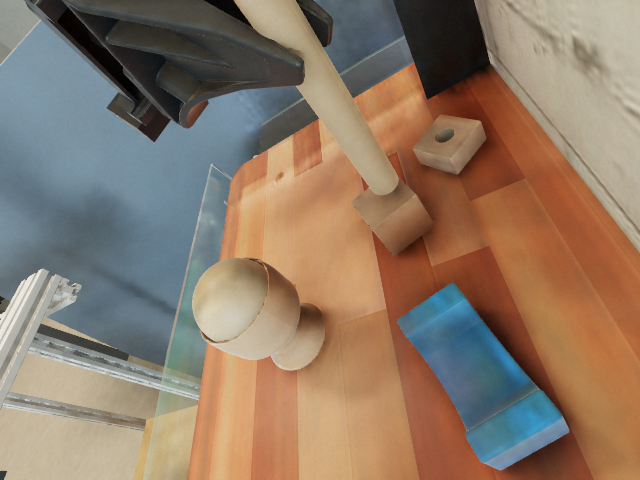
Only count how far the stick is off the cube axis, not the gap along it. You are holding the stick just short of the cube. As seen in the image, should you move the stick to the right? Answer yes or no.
No
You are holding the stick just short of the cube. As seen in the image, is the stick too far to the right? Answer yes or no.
Yes
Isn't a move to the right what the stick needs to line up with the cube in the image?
No
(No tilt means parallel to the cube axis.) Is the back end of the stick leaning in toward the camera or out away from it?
toward
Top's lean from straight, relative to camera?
10° toward the camera.
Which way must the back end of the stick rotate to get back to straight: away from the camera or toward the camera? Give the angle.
Away from the camera, 10°
